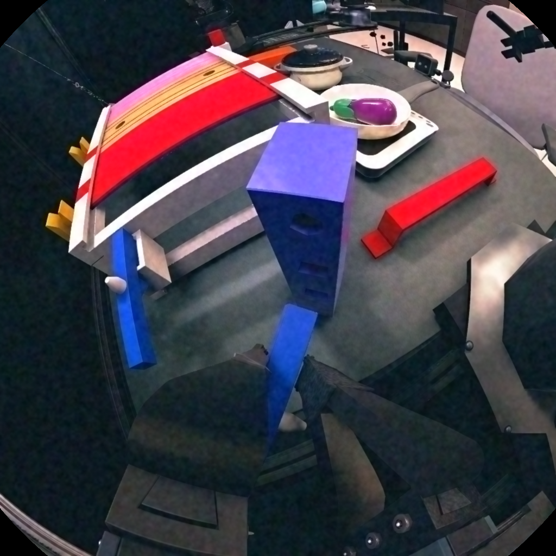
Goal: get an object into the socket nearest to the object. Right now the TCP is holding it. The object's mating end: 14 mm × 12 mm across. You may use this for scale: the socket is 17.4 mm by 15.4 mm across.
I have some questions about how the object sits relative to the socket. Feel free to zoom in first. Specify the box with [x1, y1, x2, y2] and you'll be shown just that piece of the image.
[200, 190, 450, 440]
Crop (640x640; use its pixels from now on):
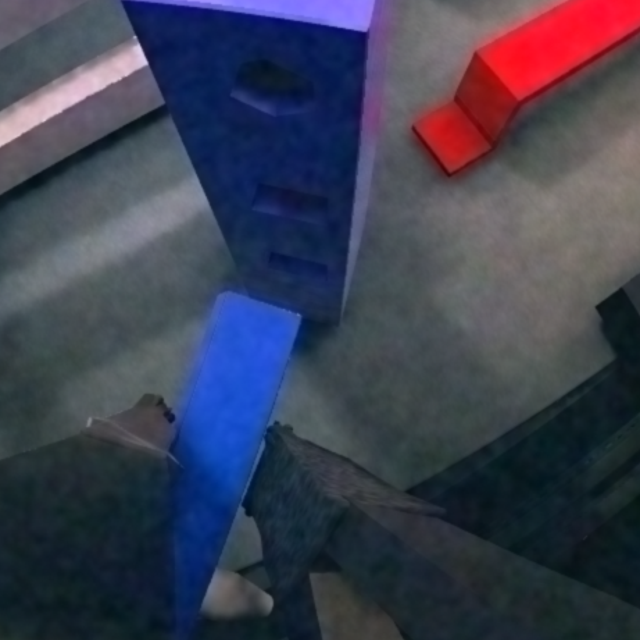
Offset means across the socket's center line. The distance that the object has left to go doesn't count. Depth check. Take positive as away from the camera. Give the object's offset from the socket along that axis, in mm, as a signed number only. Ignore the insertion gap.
-10
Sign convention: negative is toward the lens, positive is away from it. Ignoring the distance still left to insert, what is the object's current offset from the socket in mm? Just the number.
-10
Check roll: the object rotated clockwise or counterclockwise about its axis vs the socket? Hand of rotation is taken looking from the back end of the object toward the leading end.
clockwise
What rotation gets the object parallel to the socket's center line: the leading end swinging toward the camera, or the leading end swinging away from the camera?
away
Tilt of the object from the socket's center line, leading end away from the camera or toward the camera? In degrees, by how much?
6° toward
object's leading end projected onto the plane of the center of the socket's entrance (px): (292, 185)
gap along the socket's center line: 24 mm
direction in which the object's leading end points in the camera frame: [0.32, -0.93, 0.19]
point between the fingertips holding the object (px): (210, 441)
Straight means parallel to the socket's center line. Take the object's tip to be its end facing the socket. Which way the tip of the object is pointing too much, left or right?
It points too much to the right.
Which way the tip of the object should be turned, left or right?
It should be turned to the left.
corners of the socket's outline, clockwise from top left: (242, 179), (328, 198), (327, 226), (250, 209)
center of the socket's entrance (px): (287, 204)
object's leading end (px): (258, 304)
